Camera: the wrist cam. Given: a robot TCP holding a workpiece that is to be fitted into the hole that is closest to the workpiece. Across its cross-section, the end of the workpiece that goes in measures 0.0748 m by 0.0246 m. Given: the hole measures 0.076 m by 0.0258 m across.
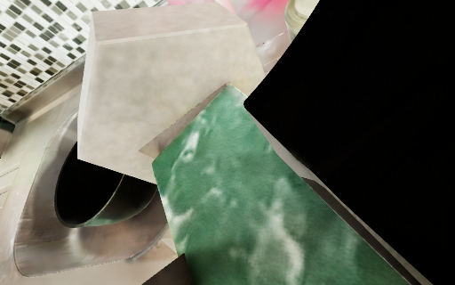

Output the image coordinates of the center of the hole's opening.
(192, 126)
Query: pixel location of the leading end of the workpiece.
(199, 131)
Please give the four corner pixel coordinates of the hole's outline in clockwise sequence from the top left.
(137, 150), (229, 80), (242, 103), (163, 163)
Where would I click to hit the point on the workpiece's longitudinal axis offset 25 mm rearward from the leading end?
(214, 154)
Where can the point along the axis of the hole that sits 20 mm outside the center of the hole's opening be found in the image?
(203, 146)
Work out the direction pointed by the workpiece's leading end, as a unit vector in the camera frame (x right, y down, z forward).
[-0.46, -0.60, 0.66]
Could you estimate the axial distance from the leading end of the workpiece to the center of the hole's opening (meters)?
0.0060
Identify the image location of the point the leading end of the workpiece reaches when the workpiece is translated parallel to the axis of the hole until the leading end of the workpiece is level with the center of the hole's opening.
(196, 126)
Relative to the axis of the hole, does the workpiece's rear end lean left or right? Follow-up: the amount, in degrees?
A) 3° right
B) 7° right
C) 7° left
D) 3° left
A
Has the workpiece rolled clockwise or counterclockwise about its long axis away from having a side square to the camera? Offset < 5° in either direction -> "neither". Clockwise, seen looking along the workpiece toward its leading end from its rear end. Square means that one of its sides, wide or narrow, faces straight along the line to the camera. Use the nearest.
Counterclockwise
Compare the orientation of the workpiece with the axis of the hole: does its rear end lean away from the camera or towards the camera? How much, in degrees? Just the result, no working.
7° towards
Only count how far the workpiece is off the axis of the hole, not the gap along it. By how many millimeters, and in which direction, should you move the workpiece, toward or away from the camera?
1.6 mm toward the camera
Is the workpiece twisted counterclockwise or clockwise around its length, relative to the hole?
Counterclockwise
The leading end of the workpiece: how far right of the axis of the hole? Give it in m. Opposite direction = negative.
0.0024
